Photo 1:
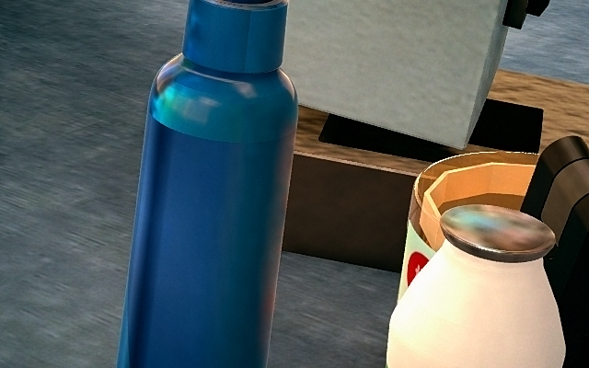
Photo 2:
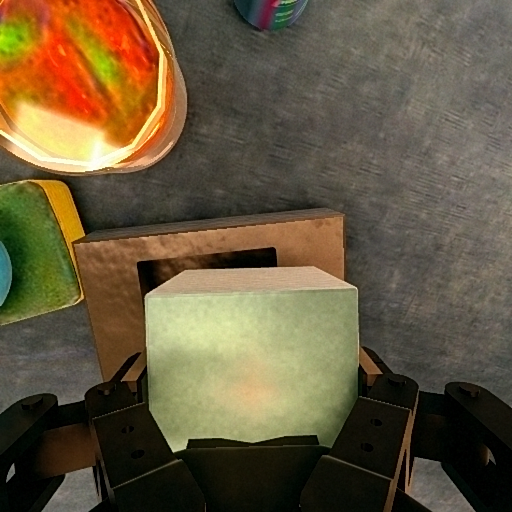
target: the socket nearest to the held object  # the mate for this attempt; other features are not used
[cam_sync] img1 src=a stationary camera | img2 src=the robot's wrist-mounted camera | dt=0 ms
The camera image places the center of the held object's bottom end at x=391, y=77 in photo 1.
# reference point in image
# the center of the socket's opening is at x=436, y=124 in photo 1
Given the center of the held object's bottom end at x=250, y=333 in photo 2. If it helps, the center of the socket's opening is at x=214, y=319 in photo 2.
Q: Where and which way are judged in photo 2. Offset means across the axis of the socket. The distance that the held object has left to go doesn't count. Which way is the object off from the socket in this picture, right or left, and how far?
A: Right, 19.5 mm
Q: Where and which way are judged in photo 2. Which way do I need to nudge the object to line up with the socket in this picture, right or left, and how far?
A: Left, 19.5 mm
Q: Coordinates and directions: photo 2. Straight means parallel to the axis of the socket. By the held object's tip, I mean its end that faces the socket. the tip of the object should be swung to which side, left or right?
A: left
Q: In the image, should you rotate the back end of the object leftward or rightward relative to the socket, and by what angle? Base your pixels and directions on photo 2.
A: Rightward, 4°
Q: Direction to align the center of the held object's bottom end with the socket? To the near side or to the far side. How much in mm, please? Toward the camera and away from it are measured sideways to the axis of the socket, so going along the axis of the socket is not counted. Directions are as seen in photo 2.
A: Near side, 4.2 mm
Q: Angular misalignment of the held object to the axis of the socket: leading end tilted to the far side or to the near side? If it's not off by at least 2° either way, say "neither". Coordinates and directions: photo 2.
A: Far side
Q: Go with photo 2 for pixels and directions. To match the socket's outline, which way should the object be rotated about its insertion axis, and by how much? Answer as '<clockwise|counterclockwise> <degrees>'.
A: counterclockwise 4
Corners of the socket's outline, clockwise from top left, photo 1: x=348, y=73, x=544, y=108, x=535, y=181, x=317, y=141
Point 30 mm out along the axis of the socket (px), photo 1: x=449, y=46
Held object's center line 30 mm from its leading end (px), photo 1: x=406, y=6
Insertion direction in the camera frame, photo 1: [-0.13, 0.91, 0.38]
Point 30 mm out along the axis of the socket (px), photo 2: x=213, y=345
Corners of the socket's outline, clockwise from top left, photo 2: x=134, y=261, x=275, y=246, x=285, y=370, x=157, y=387
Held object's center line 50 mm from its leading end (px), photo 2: x=251, y=369
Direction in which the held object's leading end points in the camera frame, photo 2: [-0.02, -0.05, 1.00]
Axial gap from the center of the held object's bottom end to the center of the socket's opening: 12.8 mm
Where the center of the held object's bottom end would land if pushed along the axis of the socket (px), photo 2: x=249, y=323
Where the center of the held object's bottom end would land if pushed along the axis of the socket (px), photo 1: x=385, y=110
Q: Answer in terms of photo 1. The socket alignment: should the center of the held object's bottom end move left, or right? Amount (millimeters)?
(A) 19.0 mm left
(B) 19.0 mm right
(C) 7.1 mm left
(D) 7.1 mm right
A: B
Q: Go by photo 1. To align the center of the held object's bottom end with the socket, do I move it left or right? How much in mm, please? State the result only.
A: Right, 19.0 mm
